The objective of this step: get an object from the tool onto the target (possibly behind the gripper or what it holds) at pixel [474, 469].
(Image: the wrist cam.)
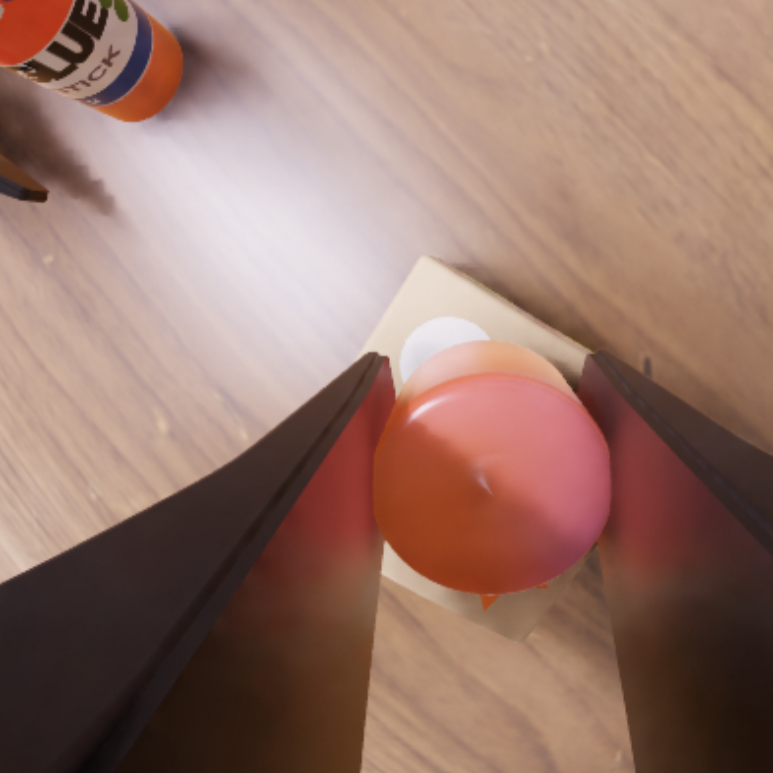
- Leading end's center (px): [485, 431]
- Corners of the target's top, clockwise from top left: [422, 250], [689, 413], [521, 648], [263, 505]
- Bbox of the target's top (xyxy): [263, 250, 689, 648]
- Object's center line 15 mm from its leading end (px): [489, 464]
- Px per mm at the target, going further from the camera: 6.0
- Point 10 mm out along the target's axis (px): [475, 491]
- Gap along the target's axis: 5 mm
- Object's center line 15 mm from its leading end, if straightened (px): [489, 462]
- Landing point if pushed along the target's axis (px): [484, 423]
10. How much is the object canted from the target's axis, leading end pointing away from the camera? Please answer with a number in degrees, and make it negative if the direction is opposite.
-1
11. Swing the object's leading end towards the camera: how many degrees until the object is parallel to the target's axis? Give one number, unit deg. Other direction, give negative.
-1
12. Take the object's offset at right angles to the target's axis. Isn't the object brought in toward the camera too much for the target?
Yes
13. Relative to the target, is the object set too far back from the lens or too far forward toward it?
Too far forward toward the lens, 7 mm.
